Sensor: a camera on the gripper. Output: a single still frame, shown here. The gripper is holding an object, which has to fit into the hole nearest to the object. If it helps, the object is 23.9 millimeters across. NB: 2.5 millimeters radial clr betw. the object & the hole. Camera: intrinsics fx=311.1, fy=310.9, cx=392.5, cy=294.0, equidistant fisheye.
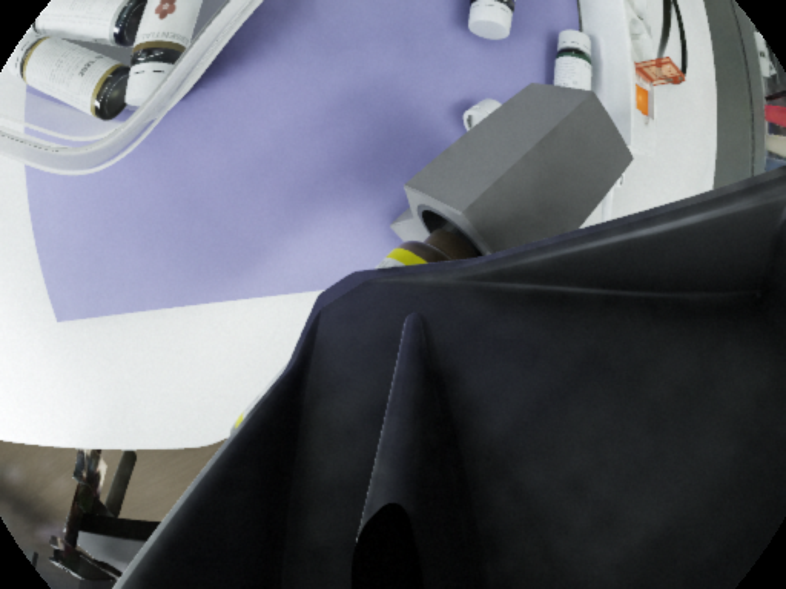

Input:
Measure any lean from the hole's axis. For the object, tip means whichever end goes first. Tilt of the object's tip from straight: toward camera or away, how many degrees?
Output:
Away, 9.8°
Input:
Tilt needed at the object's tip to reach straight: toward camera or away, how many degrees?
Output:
Toward, 9.8°
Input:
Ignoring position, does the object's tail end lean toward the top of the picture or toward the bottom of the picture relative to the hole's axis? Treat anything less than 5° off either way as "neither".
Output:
neither
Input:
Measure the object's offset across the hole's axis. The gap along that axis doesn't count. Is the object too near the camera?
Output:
Yes
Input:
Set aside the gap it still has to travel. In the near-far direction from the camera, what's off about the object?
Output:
It's too near the camera.
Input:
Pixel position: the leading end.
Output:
(456,253)
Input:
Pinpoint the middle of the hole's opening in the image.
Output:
(458,250)
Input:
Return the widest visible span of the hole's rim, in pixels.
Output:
107
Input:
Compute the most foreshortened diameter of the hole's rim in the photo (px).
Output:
26
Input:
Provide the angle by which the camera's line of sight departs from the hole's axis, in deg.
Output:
76.1
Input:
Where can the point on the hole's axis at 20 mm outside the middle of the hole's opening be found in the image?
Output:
(405,301)
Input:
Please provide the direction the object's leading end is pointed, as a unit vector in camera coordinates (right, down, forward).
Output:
[0.67, -0.72, 0.17]
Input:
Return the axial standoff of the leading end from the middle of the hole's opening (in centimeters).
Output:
0.24
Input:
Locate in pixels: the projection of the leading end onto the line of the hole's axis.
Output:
(452,256)
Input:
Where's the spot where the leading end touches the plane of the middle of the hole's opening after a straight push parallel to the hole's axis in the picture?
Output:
(463,246)
